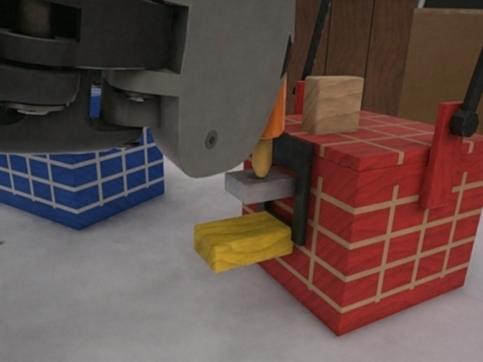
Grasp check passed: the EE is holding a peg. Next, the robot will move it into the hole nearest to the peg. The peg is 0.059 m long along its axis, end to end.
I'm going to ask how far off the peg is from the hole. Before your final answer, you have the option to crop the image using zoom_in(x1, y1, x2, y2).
zoom_in(200, 120, 300, 220)
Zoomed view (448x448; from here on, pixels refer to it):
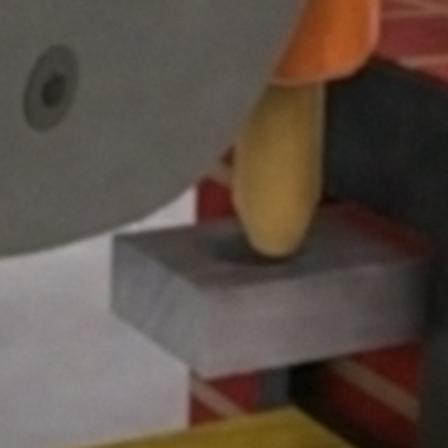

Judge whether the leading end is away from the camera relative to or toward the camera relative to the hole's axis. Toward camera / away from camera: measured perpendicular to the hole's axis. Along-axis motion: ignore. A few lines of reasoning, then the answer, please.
Leading end at x=275, y=247, hole at x=255, y=247
Gap along the axis ≈ 2.7 mm
Pushed straight in, it lands at x=274, y=281
Its miss has a component of 33.4 px toward the camera
Scale that way ≈ 4.04 px/mm
Offset = 33.4 / 4.04 = 8.3 mm
Answer: Toward

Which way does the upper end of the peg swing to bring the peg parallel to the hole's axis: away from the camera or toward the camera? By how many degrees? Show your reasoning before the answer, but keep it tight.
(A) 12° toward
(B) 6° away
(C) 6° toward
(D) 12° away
If it were straight, the peg would be seen about 72° from end-on
It's seen about 66° from end-on
Its upper end leans 72 - 66 = 6° toward the camera, so its leading end points away from the camera
Answer: B

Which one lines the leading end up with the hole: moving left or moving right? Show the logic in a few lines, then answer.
Leading end at x=275, y=247, hole at x=255, y=247
Gap along the axis ≈ 2.7 mm
Pushed straight in, it lands at x=274, y=281
Its miss has a component of 20.6 px right
Scale that way ≈ 12.85 px/mm
Offset = 20.6 / 12.85 = 1.6 mm
Answer: Left

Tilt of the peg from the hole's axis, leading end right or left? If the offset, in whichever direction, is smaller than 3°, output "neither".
neither

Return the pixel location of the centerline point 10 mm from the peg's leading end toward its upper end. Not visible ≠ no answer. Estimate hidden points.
x=278, y=122

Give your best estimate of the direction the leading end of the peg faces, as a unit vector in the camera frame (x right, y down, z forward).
[0.00, 0.90, 0.43]

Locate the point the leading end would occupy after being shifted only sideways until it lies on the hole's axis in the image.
x=256, y=215

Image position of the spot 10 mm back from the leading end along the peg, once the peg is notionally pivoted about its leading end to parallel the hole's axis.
x=281, y=118
